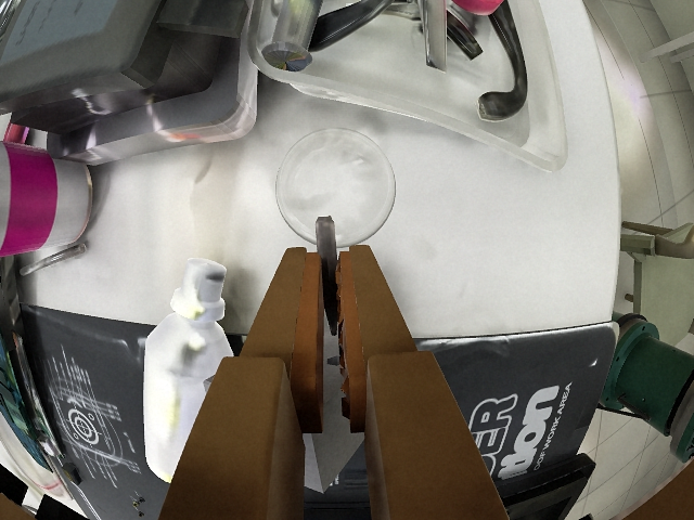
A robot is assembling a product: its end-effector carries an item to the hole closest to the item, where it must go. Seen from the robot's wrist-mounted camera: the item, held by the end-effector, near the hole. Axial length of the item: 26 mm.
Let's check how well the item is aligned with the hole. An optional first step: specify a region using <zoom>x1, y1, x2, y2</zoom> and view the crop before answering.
<zoom>160, 180, 430, 450</zoom>
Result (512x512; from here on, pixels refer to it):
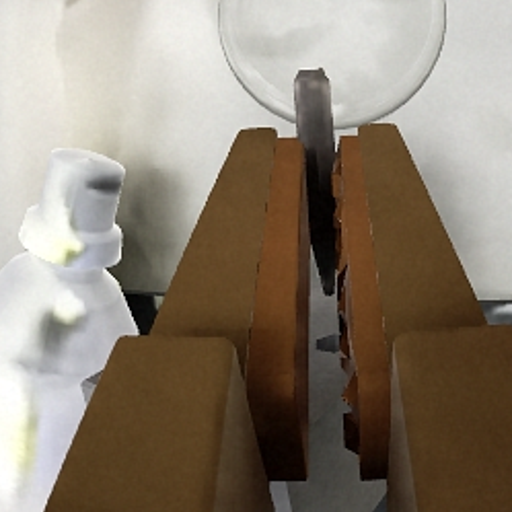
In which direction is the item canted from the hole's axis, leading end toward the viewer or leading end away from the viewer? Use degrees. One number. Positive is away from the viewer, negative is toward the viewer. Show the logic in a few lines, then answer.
If it were straight, the item would be seen about 68° from end-on
It's seen about 63° from end-on
Its tail end leans 68 - 63 = 5° toward the viewer, so its leading end points away from the viewer
So: 5
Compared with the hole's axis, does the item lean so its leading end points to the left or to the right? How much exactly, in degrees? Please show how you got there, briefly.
Leading end at (329,293)
20 mm back along its center line: (315,126)
If it were straight, that would be at (313,124)
The difference has a component of 1.8 px to the right
At about 9.13 px/mm, that's 1.8 / 9.13 = 0.2 mm
Its tail end leans asin(0.2 / 20) = 1° that way, so its leading end points to the left
So: 1° left
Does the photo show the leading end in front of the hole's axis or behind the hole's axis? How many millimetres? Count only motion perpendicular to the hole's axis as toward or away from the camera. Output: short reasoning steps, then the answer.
Leading end at (329,293), hole at (334,343)
Gap along the axis ≈ 9.4 mm
Pushed straight in, it lands at (336,362)
Its miss has a component of 19.4 px toward the viewer
Scale that way ≈ 3.54 px/mm
Offset = 19.4 / 3.54 = 5.5 mm
So: 5.5 mm in front
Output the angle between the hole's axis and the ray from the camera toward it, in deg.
63
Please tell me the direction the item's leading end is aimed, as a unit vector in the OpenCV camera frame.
[0.06, 0.97, 0.23]
